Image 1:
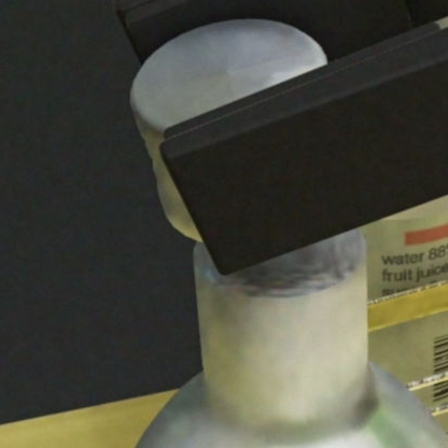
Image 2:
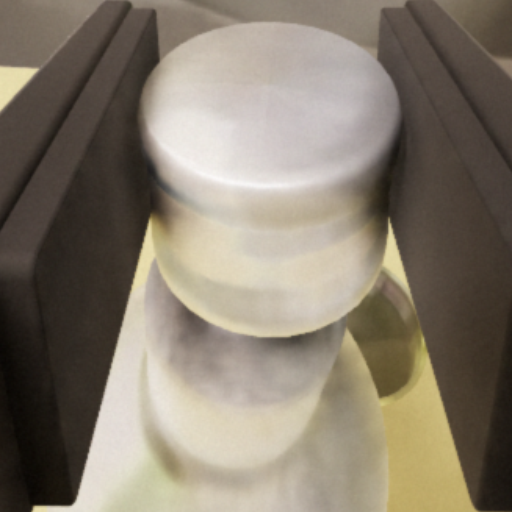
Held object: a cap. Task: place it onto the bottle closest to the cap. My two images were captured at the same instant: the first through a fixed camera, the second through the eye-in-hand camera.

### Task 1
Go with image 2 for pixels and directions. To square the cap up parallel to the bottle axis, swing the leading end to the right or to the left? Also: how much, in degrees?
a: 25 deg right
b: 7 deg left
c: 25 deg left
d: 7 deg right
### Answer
b

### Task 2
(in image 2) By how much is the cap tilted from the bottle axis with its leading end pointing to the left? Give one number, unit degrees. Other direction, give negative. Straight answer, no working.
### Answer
-7

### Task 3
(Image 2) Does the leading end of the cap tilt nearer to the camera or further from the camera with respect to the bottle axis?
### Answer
nearer

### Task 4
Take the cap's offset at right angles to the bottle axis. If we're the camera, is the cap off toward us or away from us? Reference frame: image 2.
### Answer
away from us
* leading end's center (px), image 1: [257, 188]
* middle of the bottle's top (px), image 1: [280, 250]
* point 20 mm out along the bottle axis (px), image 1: [274, 140]
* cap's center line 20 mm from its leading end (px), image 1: [230, 84]
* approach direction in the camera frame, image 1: [-0.04, 0.85, 0.53]
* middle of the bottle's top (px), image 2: [246, 290]
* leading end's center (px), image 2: [268, 227]
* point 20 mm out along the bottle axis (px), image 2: [261, 206]
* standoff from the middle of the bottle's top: 11.0 mm
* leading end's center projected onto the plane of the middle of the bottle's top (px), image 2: [260, 270]
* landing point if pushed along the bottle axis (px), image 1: [260, 247]

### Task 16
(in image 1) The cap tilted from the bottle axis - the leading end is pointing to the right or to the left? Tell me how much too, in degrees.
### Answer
right, 8 deg

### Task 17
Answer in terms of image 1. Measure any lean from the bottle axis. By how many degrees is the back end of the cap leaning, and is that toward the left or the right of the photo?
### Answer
8°, toward the left.
